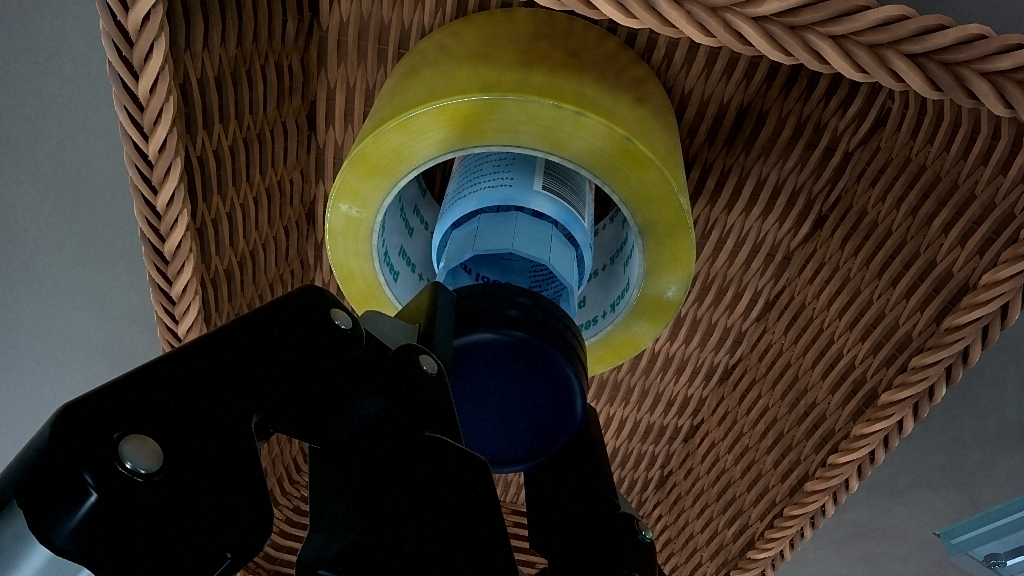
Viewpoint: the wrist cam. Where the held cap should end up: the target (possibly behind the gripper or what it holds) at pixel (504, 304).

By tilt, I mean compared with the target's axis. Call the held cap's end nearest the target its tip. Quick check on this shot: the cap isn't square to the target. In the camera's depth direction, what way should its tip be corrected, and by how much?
Toward the camera, 8.7°
